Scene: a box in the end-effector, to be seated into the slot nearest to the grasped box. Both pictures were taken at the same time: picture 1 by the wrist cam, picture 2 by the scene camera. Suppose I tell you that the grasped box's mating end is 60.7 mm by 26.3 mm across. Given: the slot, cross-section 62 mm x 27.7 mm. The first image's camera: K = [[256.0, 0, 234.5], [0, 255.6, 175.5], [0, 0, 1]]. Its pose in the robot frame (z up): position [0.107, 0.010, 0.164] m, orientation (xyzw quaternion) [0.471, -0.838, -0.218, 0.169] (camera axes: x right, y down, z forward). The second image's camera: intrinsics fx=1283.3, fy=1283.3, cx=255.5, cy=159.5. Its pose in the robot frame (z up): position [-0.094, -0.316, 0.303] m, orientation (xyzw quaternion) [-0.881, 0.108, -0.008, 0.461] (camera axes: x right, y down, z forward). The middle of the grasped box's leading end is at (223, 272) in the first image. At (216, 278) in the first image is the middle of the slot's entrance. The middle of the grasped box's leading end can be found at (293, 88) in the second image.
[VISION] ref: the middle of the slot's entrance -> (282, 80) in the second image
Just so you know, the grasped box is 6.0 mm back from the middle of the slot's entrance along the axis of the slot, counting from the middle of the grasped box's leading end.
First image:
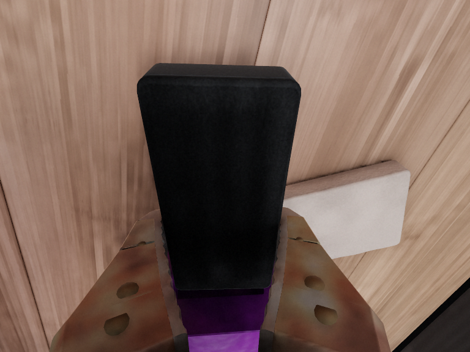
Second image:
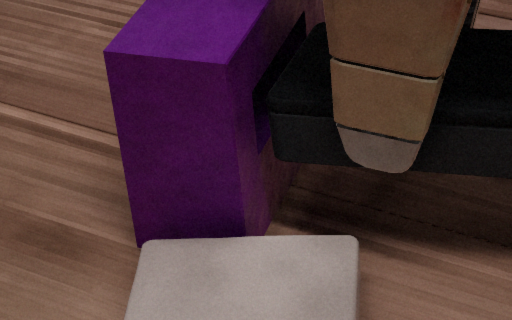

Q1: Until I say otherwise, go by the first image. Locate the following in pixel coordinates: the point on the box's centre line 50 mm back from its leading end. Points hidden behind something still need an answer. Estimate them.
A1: (223, 219)

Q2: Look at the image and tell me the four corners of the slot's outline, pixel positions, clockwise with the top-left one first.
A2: (174, 264), (258, 260), (264, 294), (168, 299)

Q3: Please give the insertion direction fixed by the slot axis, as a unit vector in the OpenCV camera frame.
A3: [-0.01, 0.85, 0.53]

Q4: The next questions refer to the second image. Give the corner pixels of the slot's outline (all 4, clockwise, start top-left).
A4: (304, 9), (309, 70), (258, 156), (251, 92)

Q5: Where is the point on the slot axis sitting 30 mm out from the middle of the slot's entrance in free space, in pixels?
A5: (359, 89)

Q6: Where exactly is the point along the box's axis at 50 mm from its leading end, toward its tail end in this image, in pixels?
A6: (424, 97)

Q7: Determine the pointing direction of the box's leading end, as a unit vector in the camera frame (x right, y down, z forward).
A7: [-0.93, -0.08, 0.36]

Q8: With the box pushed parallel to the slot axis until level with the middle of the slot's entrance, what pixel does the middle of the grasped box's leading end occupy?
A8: (278, 86)

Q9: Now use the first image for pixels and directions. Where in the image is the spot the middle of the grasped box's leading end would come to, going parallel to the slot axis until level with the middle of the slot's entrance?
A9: (223, 278)

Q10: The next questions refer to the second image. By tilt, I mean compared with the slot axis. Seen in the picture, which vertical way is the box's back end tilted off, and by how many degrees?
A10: Up, 3°

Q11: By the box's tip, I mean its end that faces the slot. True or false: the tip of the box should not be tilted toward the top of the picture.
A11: False

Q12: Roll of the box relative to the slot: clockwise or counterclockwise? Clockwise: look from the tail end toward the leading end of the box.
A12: Clockwise

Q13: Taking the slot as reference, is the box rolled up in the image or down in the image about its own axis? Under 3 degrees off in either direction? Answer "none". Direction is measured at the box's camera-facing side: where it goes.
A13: none

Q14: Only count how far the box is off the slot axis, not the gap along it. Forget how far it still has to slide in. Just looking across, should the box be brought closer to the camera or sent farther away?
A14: farther away

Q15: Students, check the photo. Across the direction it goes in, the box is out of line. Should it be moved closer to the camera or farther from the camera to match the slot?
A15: Farther
